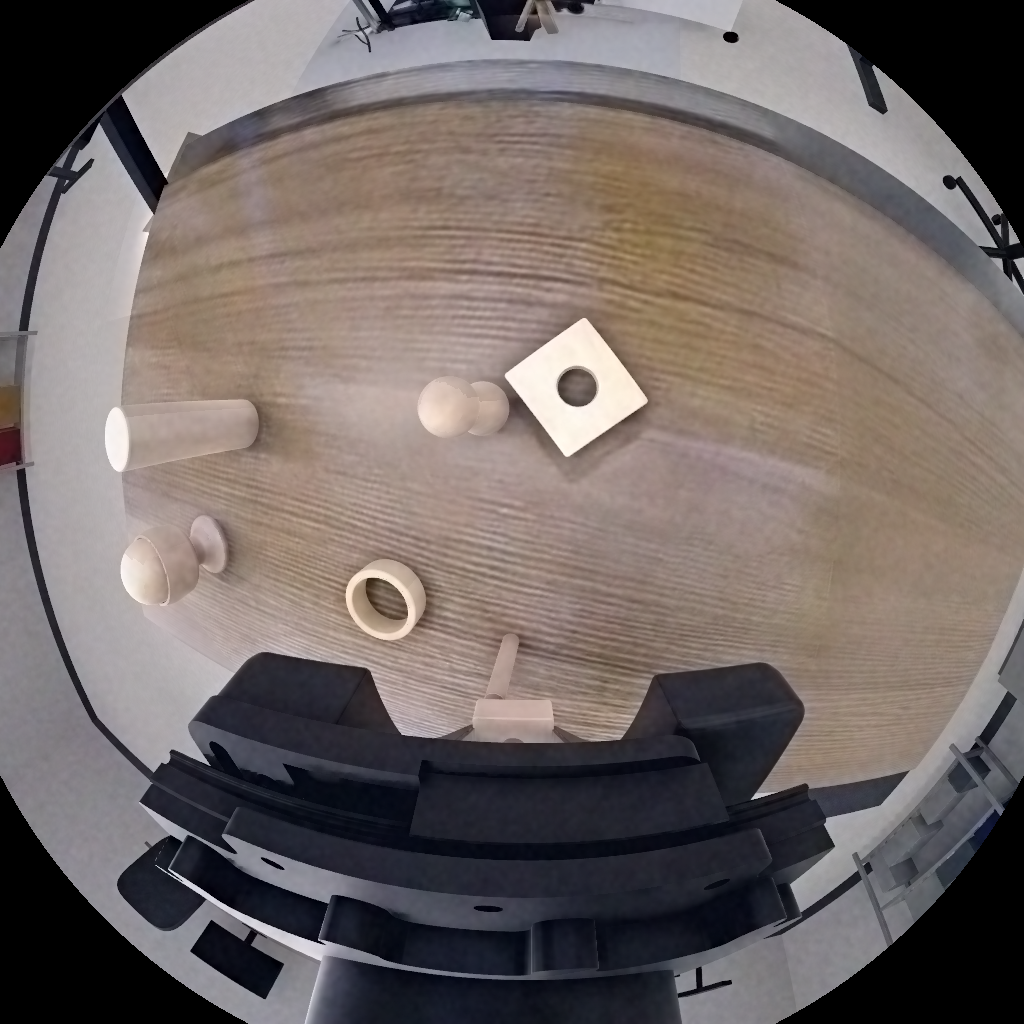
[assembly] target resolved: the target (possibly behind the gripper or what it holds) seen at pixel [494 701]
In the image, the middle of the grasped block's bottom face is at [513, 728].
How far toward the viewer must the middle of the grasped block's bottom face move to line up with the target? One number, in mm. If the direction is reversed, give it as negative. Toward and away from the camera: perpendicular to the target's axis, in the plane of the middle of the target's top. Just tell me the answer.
6.7
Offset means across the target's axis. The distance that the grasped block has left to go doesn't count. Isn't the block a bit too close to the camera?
No
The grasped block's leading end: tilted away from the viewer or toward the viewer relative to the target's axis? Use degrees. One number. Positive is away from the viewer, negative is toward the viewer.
14
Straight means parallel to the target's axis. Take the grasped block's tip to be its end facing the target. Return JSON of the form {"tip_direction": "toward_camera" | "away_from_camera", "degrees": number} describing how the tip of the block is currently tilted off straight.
{"tip_direction": "away_from_camera", "degrees": 14}
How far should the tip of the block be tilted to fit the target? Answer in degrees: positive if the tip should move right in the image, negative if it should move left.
+4°
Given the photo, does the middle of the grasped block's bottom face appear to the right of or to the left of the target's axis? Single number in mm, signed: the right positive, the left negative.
10.6
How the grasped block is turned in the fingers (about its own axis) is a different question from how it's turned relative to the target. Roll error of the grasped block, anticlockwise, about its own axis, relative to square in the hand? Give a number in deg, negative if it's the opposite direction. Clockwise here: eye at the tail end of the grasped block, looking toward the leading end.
0
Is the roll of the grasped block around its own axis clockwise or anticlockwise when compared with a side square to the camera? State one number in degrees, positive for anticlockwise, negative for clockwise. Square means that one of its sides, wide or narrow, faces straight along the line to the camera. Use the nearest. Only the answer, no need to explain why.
2
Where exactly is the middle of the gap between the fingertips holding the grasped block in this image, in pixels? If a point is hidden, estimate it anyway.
[510, 734]
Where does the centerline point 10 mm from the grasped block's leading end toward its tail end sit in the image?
[513, 741]
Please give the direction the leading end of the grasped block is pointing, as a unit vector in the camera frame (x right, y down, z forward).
[0.03, -0.02, 1.00]
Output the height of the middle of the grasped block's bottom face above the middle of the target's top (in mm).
6.9 mm
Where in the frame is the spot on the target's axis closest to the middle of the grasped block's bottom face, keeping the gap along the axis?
[491, 712]
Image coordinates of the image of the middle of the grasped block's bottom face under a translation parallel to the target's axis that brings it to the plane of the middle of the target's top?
[516, 717]
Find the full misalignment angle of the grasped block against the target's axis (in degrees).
15°
